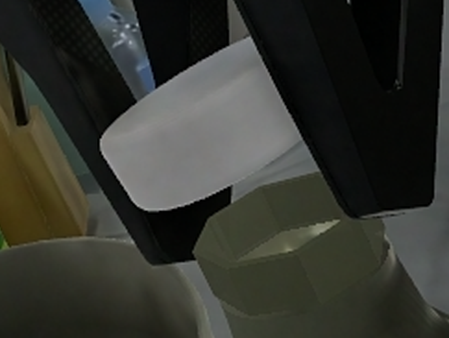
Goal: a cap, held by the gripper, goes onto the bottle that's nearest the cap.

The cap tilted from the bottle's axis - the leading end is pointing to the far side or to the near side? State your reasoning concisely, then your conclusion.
Leading end at [234, 152]
10 mm back along its center line: [196, 93]
If it were straight, that would be at [204, 90]
The difference has a component of 1.9 px to the far side
At about 1.96 px/mm, that's 1.9 / 1.96 = 1.0 mm
Its tail end leans asin(1.0 / 10) = 6° that way, so its leading end points to the near side
Answer: near side

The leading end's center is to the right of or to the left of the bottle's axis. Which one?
left

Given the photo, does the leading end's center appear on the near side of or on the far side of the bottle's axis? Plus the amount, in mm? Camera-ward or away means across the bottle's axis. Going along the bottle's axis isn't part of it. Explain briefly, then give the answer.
Leading end at [234, 152], bottle at [276, 217]
Gap along the axis ≈ 12.4 mm
Pushed straight on, it lands at [269, 227]
Its miss has a component of 6.5 px to the near side
Scale that way ≈ 3.0 px/mm
Offset = 6.5 / 3.0 = 2.2 mm
Answer: near side, 2.2 mm

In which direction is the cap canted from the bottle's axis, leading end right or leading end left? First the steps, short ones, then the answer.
Leading end at [234, 152]
10 mm back along its center line: [196, 93]
If it were straight, that would be at [204, 90]
The difference has a component of 9.0 px left
At about 7.35 px/mm, that's 9.0 / 7.35 = 1.2 mm
Its tail end leans asin(1.2 / 10) = 7° that way, so its leading end points right
Answer: right
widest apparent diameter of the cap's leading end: 226 px
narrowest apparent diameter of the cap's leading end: 56 px
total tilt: 9 degrees
